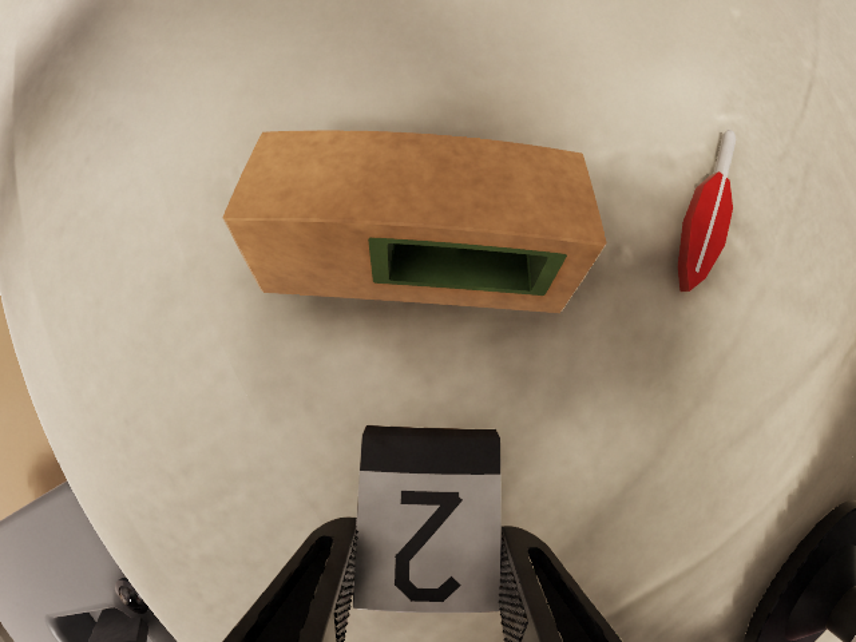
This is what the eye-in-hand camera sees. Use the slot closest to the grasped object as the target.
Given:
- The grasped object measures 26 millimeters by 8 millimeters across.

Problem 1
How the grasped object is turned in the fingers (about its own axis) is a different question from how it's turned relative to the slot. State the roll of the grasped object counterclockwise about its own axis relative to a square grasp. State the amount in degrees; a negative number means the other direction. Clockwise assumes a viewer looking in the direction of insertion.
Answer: 1
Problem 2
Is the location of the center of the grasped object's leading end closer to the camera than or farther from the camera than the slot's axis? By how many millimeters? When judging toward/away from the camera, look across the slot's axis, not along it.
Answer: 11.3 mm farther
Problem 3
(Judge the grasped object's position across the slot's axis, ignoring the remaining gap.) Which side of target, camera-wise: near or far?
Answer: Far.
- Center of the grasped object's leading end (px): [431, 430]
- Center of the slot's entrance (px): [465, 268]
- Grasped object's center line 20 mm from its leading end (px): [428, 532]
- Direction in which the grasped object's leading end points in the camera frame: [0.03, -0.89, 0.46]
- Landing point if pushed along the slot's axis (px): [437, 296]
